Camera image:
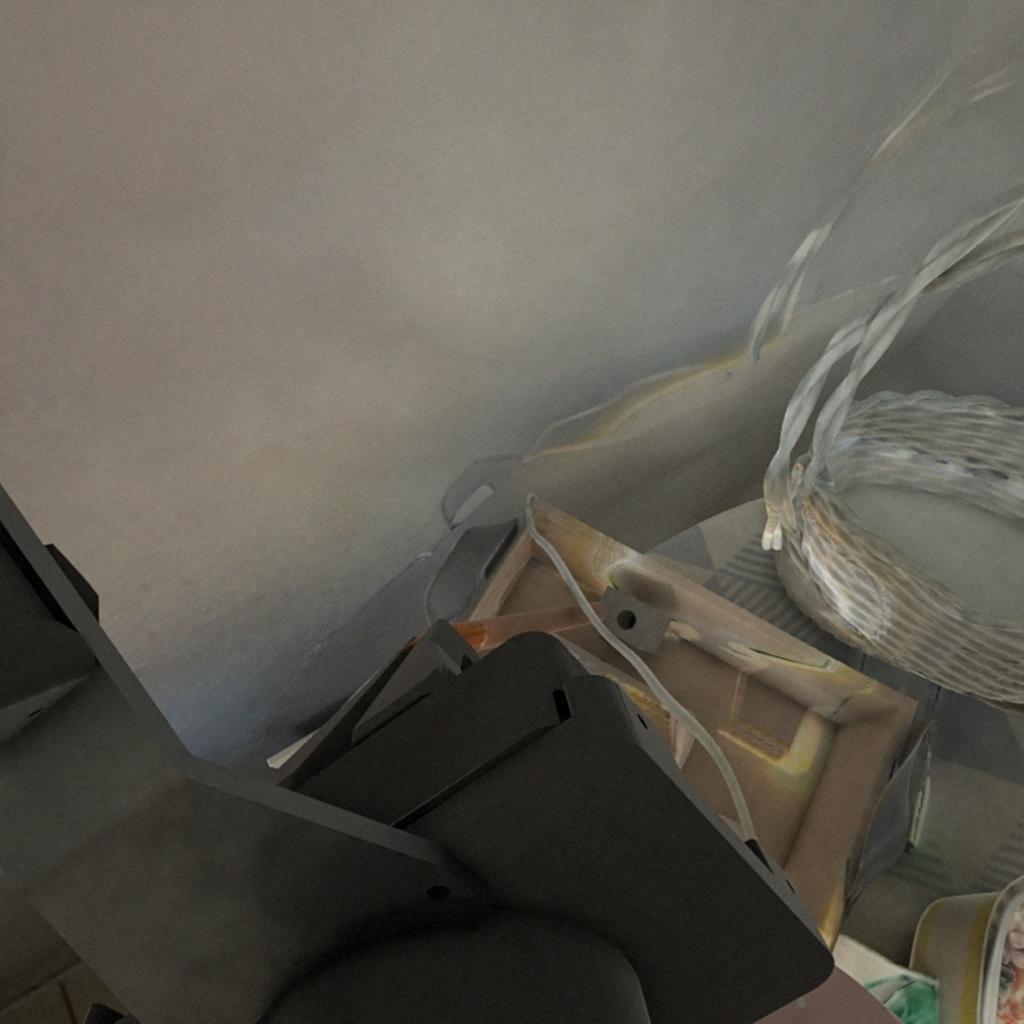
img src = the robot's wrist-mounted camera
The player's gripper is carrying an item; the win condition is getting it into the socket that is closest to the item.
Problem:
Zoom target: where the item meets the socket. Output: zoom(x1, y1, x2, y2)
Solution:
zoom(550, 570, 650, 670)
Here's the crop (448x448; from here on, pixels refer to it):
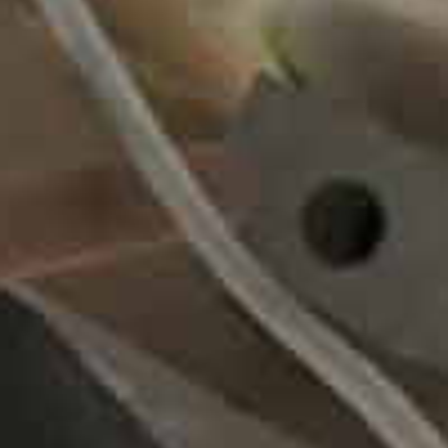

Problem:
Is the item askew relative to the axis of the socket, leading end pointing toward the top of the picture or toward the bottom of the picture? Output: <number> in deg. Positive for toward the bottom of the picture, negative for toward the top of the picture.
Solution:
-8

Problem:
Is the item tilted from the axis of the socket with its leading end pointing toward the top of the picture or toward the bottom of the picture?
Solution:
up

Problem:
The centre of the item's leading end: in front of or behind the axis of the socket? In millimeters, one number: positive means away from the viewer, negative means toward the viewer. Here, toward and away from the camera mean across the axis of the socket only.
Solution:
3.4

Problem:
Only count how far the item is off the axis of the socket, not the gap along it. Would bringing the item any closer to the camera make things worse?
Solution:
No

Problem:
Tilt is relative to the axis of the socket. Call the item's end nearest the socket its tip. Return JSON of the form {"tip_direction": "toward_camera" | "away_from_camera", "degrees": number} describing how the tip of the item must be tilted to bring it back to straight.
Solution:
{"tip_direction": "toward_camera", "degrees": 10}

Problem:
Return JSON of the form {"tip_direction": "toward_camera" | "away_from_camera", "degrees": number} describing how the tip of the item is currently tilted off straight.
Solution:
{"tip_direction": "away_from_camera", "degrees": 10}

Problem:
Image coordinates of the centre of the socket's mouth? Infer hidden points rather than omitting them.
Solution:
[342, 223]

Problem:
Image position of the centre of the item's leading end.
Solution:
[212, 185]

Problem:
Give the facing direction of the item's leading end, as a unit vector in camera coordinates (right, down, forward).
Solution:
[0.39, 0.07, 0.92]

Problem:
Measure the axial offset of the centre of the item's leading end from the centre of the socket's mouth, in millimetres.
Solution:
30.3 mm

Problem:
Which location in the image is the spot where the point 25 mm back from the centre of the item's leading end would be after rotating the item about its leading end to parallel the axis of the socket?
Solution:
[117, 152]
